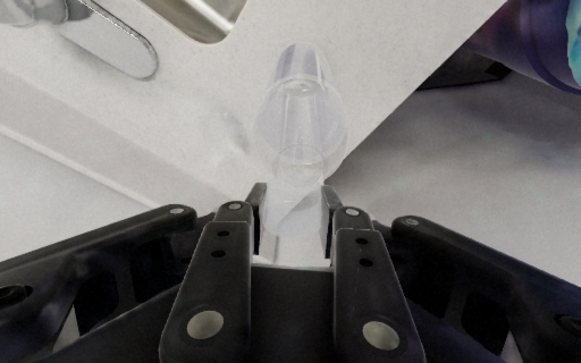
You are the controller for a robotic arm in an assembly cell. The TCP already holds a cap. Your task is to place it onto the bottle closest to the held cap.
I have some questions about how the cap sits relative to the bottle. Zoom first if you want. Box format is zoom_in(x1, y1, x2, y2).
zoom_in(240, 130, 360, 250)
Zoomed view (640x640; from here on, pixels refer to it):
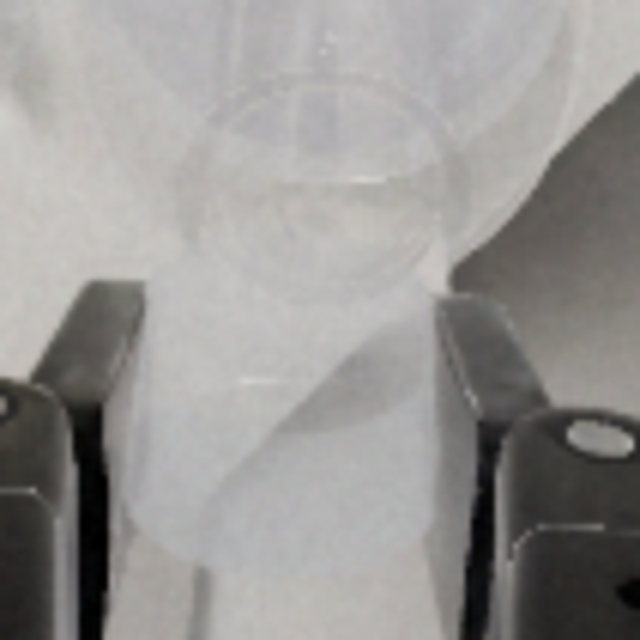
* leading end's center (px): [286, 338]
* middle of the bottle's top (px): [322, 211]
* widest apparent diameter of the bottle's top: 301 px
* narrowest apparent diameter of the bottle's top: 256 px
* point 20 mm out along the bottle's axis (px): [319, 321]
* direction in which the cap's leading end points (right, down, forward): [0.04, -0.71, 0.70]
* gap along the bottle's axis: 23.5 mm
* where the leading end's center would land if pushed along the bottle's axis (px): [294, 207]
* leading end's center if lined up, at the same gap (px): [319, 343]
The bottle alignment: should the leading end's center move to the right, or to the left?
right
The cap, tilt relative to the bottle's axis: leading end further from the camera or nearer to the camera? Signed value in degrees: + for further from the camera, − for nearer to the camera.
-11
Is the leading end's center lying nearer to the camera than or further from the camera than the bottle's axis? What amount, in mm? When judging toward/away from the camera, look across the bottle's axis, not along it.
nearer, 0.4 mm
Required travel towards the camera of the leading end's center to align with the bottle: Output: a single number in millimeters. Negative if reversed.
-0.4
